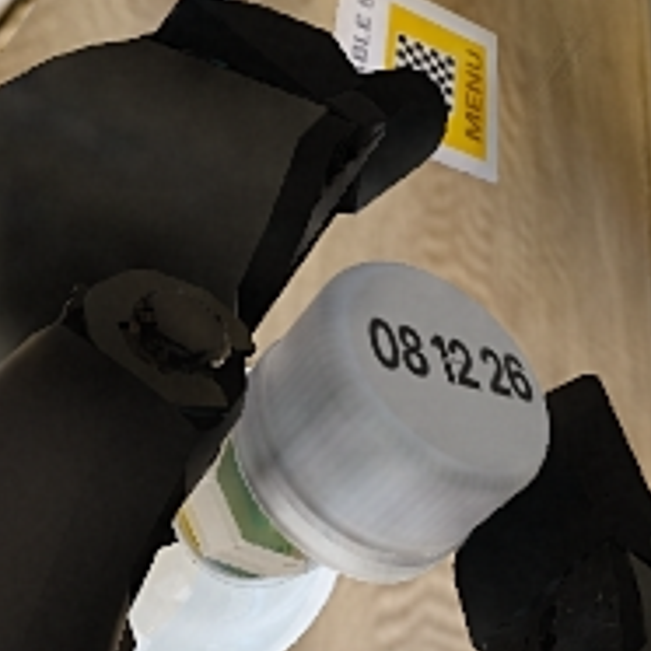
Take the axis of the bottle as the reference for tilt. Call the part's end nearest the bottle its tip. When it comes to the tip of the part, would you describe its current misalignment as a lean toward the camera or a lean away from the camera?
Toward
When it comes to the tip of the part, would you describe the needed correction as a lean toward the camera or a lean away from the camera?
Away
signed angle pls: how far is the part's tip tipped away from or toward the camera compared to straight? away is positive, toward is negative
-16°
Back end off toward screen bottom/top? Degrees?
Toward screen top, 17°
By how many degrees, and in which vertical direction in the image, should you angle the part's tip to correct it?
17° up
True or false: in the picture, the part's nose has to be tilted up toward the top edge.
True
